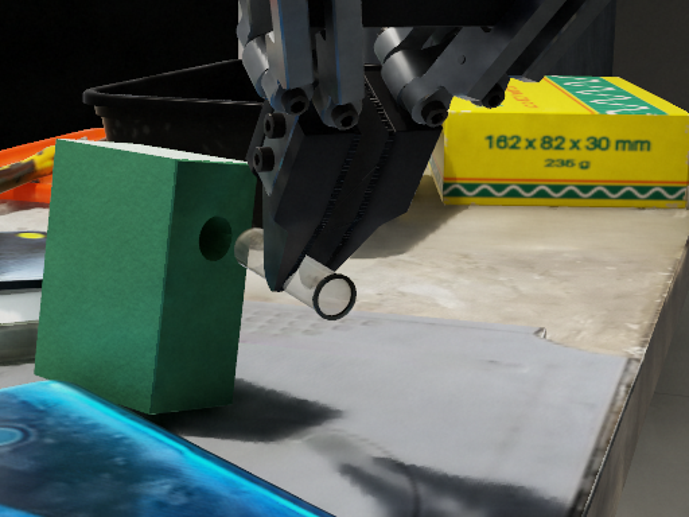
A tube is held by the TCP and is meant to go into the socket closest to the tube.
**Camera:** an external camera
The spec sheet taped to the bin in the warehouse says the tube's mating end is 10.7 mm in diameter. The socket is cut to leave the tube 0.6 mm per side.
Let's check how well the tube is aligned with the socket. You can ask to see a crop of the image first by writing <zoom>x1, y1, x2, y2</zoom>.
<zoom>160, 140, 390, 370</zoom>
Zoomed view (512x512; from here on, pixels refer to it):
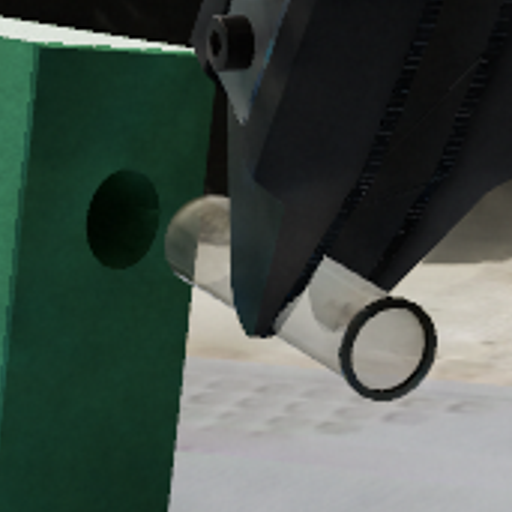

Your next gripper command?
Swing the tube's rear end 9 degrees toward the top of the picture and 17 degrees further from the camera, pivoting on its leading end. Shift the tube 1 mm nearer to the camera. Then push it straight in.

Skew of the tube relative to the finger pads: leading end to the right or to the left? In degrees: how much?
2 degrees left
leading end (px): [206, 239]
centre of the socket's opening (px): [123, 219]
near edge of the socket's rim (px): [87, 211]
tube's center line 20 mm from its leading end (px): [285, 286]
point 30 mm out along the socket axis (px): [308, 259]
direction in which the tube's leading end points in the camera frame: [-0.48, -0.27, 0.83]
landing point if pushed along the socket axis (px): [126, 221]
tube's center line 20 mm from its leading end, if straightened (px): [334, 266]
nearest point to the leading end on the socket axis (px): [204, 236]
